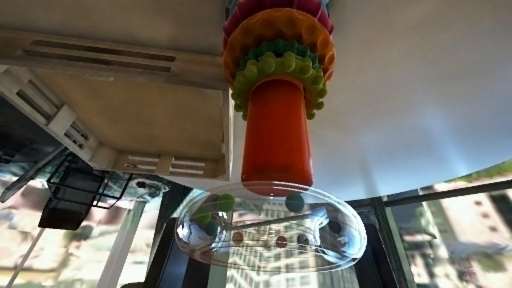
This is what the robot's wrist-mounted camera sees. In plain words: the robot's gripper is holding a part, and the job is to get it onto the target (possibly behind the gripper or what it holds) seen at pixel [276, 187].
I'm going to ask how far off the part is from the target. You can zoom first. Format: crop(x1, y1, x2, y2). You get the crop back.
crop(110, 28, 370, 288)
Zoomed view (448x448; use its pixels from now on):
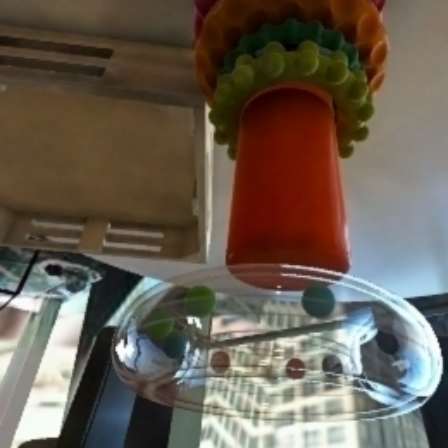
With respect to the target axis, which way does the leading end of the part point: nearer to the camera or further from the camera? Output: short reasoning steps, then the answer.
If it were straight, the part would be seen about 75° from end-on
It's seen about 71° from end-on
Its rear end leans 75 - 71 = 4° nearer to the camera, so its leading end points further from the camera
Final answer: Further
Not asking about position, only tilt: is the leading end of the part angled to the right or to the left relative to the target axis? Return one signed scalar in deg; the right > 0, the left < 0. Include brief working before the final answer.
Leading end at [272, 319]
20 mm back along its center line: [270, 397]
If it were straight, that would be at [270, 398]
The difference has a component of 0.2 px to the left
At about 3.86 px/mm, that's 0.2 / 3.86 = 0.1 mm
Its rear end leans asin(0.1 / 20) = 0° that way
Final answer: 0
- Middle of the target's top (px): [287, 273]
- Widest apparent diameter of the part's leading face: 262 px
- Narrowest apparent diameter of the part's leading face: 96 px
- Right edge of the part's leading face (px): [402, 324]
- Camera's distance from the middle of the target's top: 11.2 cm
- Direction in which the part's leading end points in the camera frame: [0.06, -0.78, 0.62]
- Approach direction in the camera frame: [0.05, -0.83, 0.55]
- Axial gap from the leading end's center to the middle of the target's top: 14.5 mm
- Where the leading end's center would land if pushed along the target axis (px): [273, 273]
